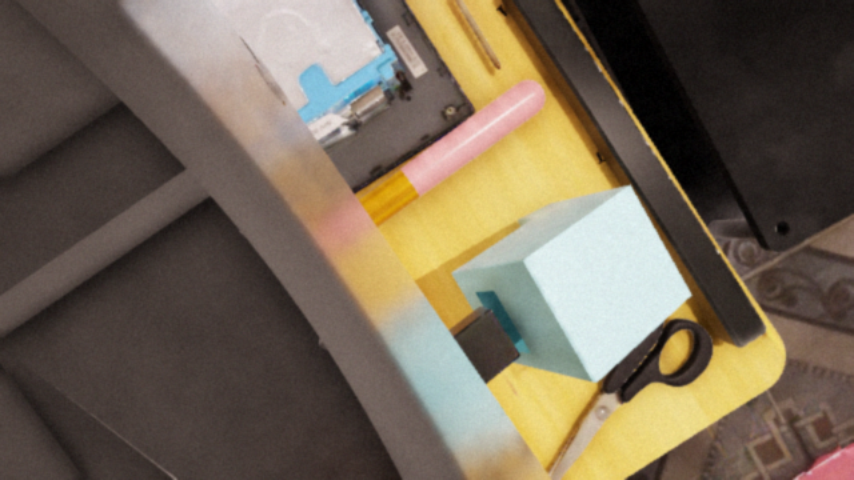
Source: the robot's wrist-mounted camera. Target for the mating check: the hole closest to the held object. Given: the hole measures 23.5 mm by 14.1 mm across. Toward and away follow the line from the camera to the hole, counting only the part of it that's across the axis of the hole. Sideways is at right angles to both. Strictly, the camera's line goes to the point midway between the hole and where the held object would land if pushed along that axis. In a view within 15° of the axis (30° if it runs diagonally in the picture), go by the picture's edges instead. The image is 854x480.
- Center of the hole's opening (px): (501, 321)
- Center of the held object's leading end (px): (501, 329)
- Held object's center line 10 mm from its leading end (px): (476, 348)
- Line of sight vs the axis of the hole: 67°
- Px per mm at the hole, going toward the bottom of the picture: 3.1
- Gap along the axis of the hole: 3.8 mm
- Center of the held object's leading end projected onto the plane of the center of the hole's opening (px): (509, 323)
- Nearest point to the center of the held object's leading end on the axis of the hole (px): (493, 327)

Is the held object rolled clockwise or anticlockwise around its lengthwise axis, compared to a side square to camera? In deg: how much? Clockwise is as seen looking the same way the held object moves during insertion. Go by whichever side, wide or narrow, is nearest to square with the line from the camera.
Clockwise, 20°

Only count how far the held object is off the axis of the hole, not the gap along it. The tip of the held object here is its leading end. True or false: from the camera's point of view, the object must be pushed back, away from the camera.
True

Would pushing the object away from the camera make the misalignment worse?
No

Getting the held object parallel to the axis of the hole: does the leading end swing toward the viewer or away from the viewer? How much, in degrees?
Away, 11°

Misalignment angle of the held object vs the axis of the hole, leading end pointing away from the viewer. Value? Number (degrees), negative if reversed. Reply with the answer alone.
-11
